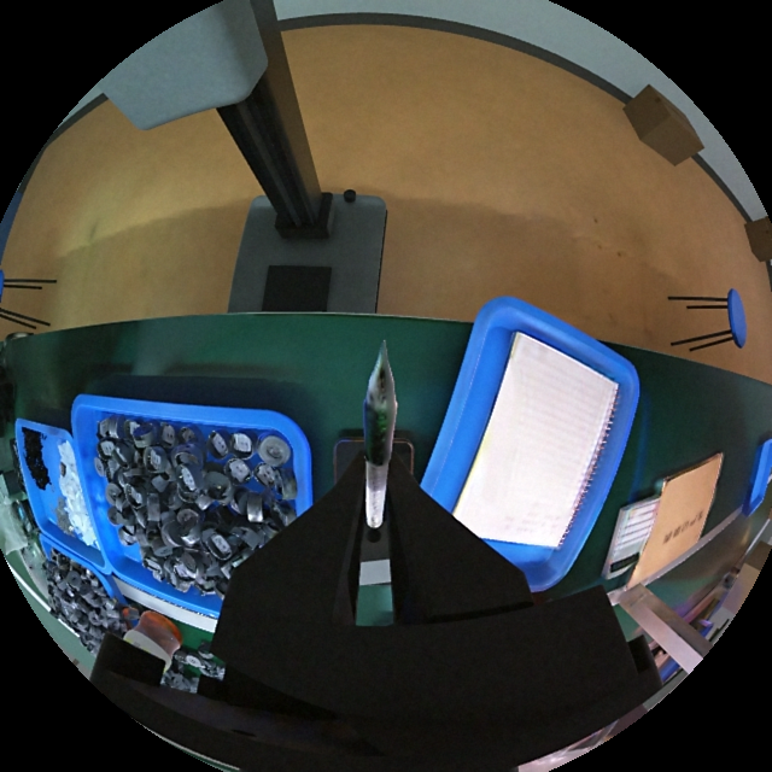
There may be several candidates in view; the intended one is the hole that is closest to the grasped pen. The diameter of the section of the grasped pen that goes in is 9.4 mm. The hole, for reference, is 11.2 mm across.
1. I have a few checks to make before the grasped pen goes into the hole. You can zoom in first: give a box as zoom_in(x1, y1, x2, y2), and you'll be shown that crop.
zoom_in(320, 440, 450, 570)
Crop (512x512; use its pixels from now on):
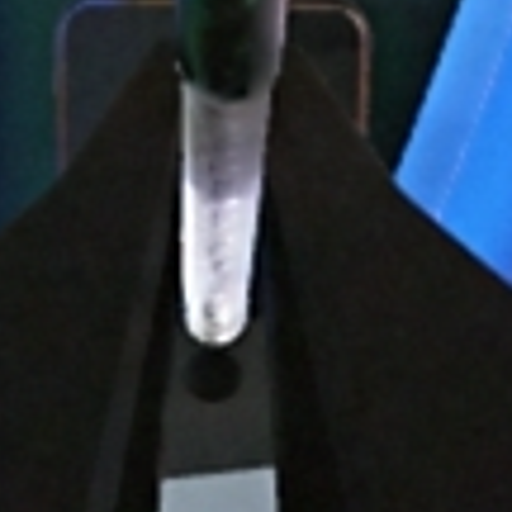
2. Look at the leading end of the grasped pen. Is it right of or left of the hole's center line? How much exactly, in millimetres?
0 mm
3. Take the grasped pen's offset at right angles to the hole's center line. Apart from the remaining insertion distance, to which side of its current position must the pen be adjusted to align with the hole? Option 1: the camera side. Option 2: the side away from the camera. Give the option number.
2
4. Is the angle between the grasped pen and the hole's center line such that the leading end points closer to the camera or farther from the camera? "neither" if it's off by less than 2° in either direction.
Farther
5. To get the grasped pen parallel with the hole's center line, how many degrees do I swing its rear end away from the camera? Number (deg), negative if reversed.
11
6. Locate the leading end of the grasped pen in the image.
(214, 318)
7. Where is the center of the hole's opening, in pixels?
(212, 375)
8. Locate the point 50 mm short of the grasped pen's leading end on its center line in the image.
(222, 194)
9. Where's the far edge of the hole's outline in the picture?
(213, 348)
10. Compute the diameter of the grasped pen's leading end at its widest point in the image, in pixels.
58 px
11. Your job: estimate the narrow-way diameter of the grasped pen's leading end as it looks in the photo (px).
53 px
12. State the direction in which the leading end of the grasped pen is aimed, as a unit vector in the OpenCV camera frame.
[-0.05, 0.69, 0.72]
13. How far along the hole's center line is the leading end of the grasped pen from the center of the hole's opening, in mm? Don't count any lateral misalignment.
31 mm
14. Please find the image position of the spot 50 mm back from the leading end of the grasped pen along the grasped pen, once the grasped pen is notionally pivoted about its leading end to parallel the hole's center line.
(226, 122)
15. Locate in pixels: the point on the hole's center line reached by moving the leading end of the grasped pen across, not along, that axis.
(217, 292)
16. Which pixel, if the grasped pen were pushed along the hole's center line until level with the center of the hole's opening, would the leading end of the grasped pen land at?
(210, 399)
